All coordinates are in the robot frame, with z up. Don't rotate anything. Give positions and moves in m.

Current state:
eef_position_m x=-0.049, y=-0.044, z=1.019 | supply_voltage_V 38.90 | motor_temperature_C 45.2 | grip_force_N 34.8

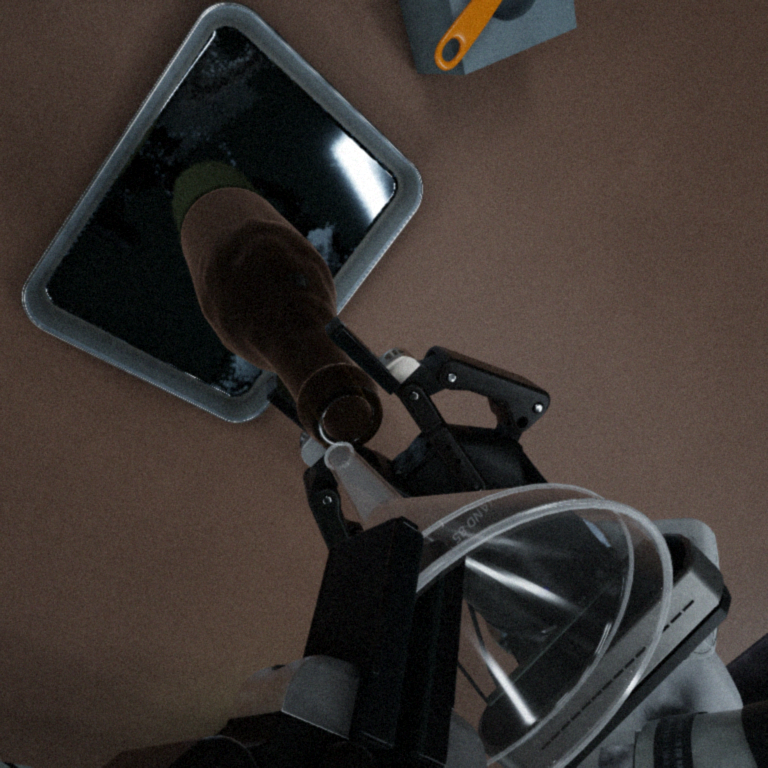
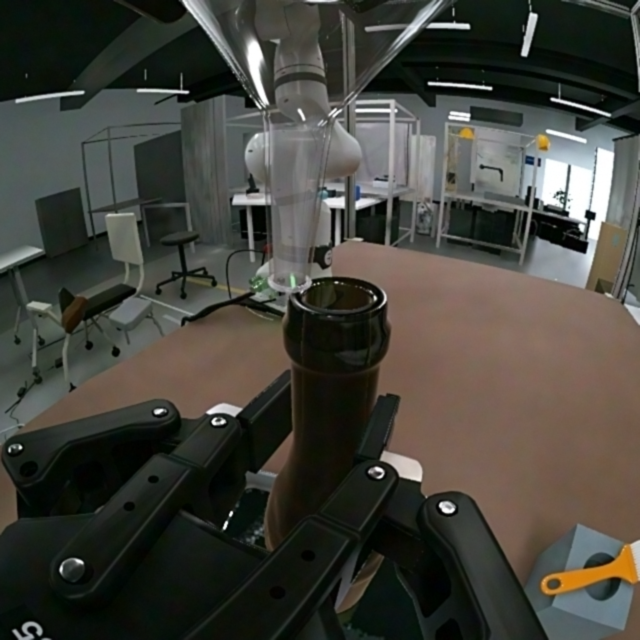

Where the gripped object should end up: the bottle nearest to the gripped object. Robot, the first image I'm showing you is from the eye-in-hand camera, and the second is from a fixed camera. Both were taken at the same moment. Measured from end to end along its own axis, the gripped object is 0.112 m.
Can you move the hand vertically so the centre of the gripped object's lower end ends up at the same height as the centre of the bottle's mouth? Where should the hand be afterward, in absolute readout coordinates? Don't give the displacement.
x=-0.049, y=-0.044, z=1.015
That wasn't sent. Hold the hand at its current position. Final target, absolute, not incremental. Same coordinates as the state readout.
x=-0.049, y=-0.044, z=1.019
